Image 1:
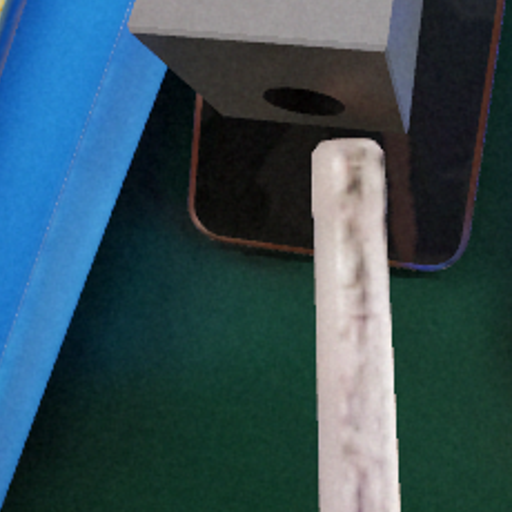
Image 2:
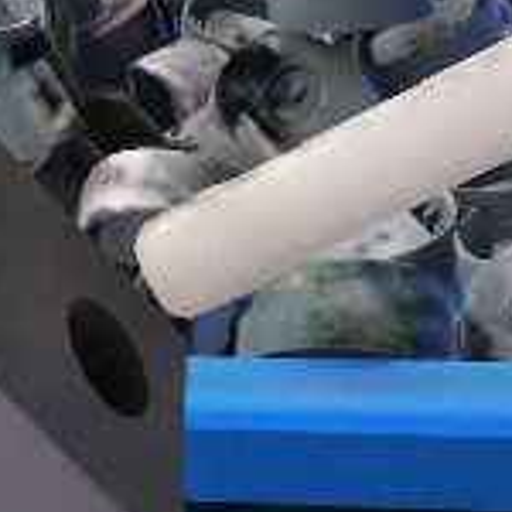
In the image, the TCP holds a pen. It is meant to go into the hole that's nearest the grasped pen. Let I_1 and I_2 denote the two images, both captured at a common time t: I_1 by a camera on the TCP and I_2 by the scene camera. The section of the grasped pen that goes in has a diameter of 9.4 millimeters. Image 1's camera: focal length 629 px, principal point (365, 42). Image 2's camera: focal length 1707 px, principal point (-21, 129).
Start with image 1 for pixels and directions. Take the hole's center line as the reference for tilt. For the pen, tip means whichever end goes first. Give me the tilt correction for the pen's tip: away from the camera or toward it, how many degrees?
Away from the camera, 6.2°
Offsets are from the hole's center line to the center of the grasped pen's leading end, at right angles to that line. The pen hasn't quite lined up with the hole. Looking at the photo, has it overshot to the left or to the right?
It has overshot to the right.
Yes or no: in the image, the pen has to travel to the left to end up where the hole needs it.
Yes
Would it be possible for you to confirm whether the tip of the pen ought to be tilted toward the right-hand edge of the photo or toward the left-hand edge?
It ought to be tilted toward the right-hand edge.
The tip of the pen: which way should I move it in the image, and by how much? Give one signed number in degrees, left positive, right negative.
-10.7°
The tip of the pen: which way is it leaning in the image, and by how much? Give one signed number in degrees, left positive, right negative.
10.7°
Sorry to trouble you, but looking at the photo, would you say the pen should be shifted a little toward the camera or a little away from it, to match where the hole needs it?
away
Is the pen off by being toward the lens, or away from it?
Toward the lens, 2.1 mm.
